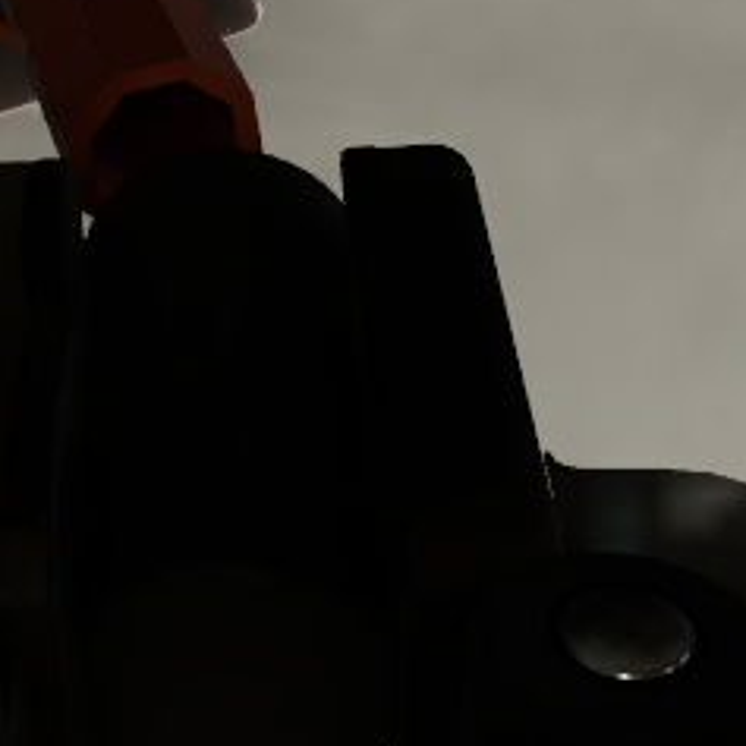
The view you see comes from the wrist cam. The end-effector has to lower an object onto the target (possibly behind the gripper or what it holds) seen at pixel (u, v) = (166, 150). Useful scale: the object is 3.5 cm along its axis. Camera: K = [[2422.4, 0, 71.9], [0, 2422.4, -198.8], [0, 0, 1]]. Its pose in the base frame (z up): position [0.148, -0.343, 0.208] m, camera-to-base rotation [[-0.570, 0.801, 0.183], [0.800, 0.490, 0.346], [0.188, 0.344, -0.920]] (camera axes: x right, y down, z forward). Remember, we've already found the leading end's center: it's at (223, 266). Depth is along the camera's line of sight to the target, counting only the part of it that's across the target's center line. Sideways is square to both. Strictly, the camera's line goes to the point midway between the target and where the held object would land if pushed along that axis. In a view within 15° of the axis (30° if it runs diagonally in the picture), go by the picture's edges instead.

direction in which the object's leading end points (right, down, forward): [0.05, -0.41, 0.91]
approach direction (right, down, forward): [-0.19, -0.34, 0.92]
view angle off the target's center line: 31°
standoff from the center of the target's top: 0.0066 m
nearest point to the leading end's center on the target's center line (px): (191, 204)
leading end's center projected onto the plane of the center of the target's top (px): (197, 210)
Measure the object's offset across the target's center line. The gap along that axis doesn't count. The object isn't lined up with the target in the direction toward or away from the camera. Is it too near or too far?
Too far
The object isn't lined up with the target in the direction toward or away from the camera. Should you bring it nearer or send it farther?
Nearer
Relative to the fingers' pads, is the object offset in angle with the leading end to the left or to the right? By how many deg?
1° right
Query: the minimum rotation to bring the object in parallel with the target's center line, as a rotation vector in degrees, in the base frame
[-9, -11, 0]
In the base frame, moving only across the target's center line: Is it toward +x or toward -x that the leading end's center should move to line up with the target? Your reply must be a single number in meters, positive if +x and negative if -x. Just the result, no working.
-0.0024
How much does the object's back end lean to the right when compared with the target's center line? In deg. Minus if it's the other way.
-14
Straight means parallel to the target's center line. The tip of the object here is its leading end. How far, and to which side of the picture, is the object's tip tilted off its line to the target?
14° to the right
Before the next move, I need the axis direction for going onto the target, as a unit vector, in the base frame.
[0.00, 0.00, -1.00]
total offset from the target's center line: 0.0049 m
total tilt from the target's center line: 14°
